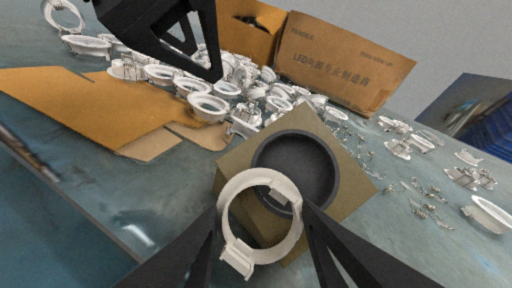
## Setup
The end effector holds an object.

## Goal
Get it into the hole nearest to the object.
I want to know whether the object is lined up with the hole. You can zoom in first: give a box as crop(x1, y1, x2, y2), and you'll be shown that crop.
crop(160, 28, 420, 288)
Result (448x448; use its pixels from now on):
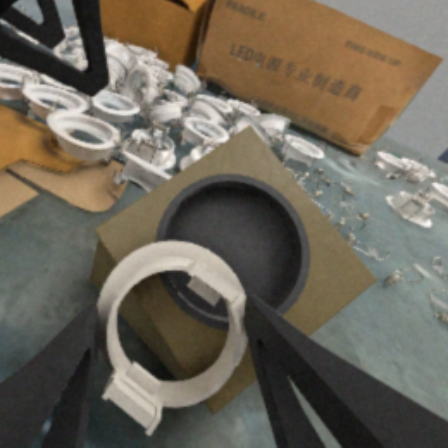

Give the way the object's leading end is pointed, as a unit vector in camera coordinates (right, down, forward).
[0.00, 0.13, 0.99]

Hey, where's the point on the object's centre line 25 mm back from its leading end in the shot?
(174, 342)

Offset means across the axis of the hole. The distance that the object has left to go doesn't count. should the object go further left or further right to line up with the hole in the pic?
further right

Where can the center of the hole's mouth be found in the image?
(232, 248)

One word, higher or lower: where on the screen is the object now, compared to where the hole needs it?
lower

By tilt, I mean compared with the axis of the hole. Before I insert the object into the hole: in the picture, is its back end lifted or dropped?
Dropped

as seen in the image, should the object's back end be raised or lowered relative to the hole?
it should be raised.

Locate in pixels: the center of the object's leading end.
(172, 317)

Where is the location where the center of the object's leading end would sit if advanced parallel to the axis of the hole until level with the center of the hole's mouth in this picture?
(172, 314)

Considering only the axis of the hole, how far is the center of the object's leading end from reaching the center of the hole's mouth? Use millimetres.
Can't tell exactly when looking along the axis: probably 0 to 12 mm. A side view would help.

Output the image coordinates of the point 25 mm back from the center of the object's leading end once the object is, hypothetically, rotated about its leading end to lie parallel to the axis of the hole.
(175, 335)
